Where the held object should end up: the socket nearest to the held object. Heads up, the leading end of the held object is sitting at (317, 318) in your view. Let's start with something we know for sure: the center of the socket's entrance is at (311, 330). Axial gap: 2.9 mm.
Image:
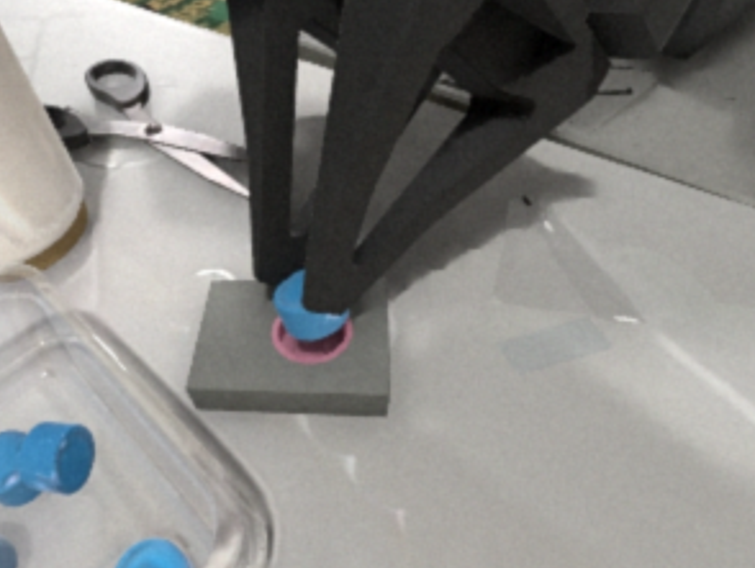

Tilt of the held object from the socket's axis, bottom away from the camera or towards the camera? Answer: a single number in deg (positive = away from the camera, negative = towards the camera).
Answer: -11

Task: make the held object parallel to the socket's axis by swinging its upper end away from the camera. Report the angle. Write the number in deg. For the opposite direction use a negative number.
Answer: -11
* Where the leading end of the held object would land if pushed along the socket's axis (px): (317, 325)

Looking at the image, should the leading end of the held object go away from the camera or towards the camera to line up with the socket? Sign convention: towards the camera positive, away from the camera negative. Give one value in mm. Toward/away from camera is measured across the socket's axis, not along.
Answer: 1.8

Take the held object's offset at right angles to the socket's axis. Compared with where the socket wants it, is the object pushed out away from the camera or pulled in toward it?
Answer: Pushed out
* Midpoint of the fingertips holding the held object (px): (295, 298)
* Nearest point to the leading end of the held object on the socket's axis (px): (311, 324)
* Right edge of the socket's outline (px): (346, 327)

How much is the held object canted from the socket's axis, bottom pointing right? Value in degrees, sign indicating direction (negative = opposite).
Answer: 12

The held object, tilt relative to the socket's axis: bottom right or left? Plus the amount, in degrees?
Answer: Right, 12°
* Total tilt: 16°
